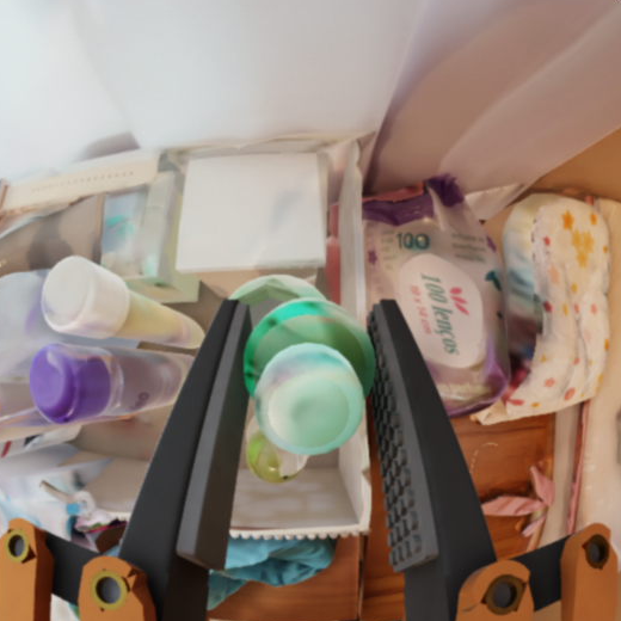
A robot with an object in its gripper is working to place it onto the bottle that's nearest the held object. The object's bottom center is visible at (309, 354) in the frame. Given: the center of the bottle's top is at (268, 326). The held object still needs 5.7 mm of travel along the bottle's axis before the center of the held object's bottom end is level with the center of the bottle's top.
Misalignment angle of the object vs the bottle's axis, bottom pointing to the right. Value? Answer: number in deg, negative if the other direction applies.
1.5
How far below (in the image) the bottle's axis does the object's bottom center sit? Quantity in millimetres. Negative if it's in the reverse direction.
8.8
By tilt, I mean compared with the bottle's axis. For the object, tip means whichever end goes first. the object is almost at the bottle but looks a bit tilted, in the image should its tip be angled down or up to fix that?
its tip should be angled down.
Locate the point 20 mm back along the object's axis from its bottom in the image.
(309, 374)
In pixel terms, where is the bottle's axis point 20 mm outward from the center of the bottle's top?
(260, 317)
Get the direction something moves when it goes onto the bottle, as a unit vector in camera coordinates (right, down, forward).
[0.01, 0.14, 0.99]
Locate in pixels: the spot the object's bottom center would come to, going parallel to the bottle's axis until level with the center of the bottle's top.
(308, 354)
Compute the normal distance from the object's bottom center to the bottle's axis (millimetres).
15.4
